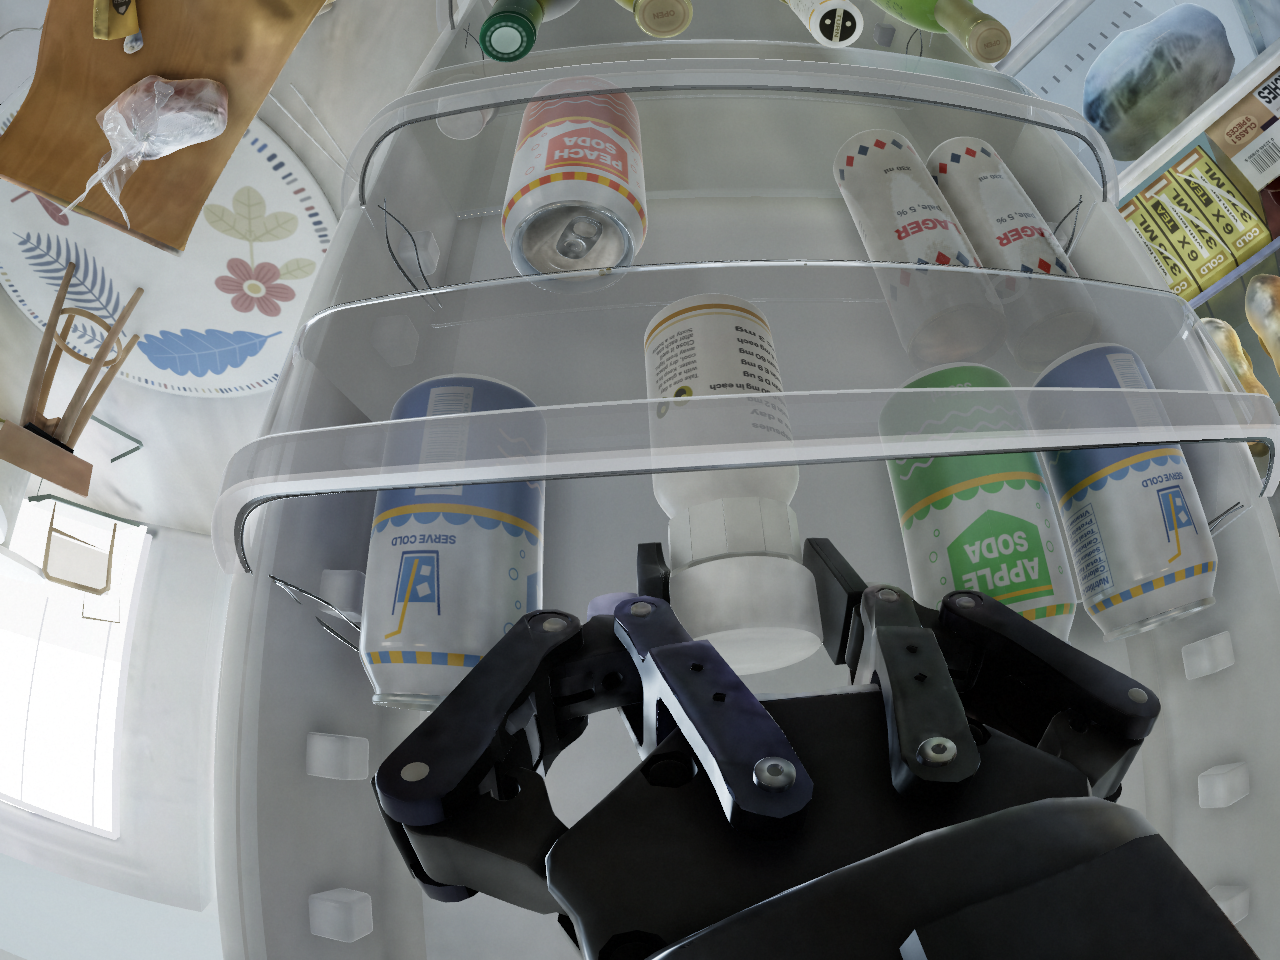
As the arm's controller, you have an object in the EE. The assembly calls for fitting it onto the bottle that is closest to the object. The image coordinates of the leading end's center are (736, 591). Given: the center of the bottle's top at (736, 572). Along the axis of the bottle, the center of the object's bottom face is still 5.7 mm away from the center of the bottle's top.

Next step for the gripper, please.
Tilt the object's back end 10° to the far side, pivoting on its leading end. Shift the object 1 mm to the far side. Then push it straight on.
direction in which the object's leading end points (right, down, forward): [-0.02, -0.82, 0.57]
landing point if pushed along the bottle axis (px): (735, 572)
